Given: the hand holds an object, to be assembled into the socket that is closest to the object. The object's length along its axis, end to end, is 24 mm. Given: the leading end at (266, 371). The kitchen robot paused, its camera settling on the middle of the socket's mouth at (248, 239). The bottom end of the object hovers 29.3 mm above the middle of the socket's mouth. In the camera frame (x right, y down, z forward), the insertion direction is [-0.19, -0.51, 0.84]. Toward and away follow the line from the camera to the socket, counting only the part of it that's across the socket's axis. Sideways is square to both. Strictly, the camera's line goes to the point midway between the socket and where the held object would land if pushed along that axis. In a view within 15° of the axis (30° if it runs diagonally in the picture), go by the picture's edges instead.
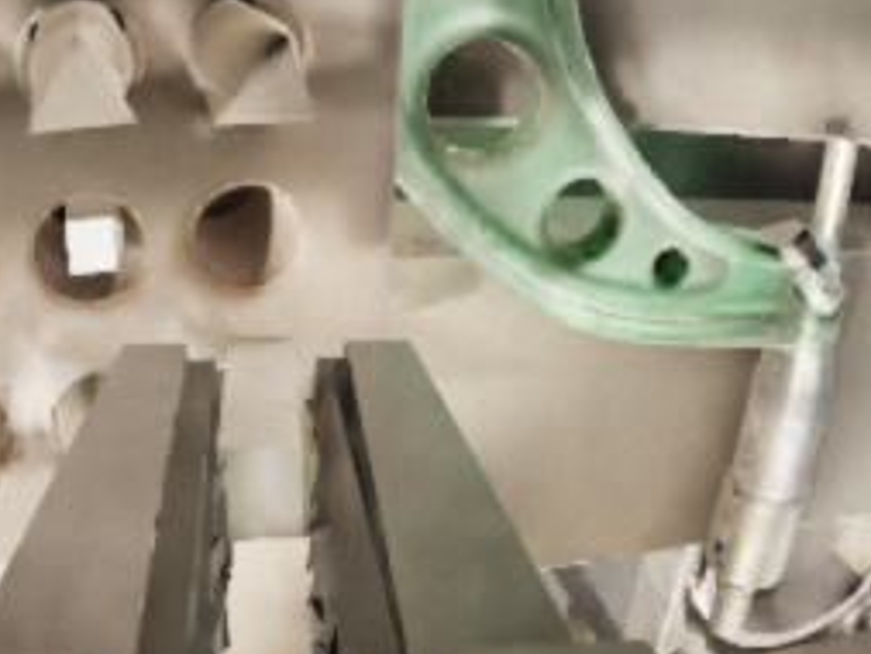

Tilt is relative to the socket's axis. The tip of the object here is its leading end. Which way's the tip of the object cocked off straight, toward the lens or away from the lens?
Away
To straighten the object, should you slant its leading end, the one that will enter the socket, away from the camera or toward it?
toward
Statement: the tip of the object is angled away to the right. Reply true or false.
true
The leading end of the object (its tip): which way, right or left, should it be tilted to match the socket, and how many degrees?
Left, 6°
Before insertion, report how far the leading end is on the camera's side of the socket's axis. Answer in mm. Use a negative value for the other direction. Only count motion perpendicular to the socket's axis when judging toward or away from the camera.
-0.1
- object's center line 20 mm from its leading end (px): (267, 470)
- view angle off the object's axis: 18°
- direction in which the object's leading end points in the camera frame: [0.00, -0.41, 0.91]
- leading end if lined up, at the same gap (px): (310, 349)
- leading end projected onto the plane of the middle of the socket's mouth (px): (215, 256)
